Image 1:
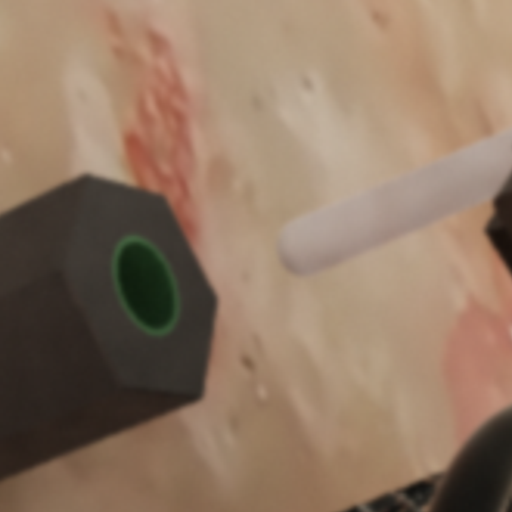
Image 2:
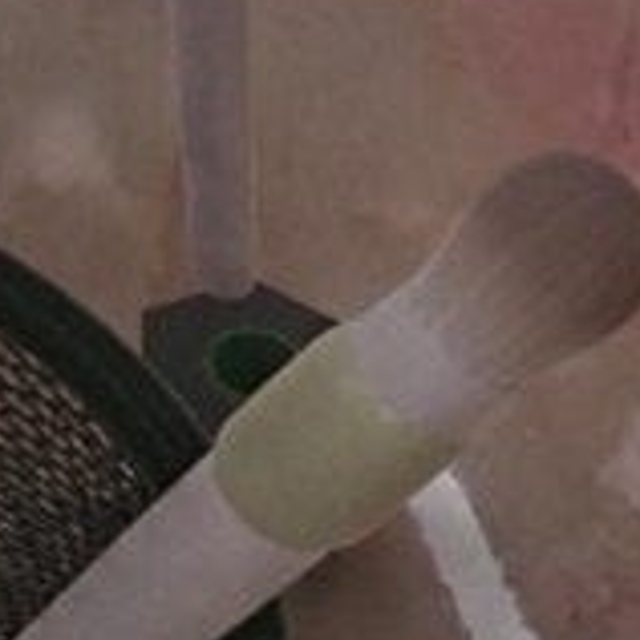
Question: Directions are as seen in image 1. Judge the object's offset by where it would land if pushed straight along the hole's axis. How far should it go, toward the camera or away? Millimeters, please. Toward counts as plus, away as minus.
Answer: -2.7 mm
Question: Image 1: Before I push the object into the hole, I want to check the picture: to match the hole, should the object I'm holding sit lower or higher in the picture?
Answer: higher
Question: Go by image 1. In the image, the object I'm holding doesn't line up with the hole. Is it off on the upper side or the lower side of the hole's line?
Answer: lower
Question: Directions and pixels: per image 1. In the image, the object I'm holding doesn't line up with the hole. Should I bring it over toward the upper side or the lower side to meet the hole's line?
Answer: upper
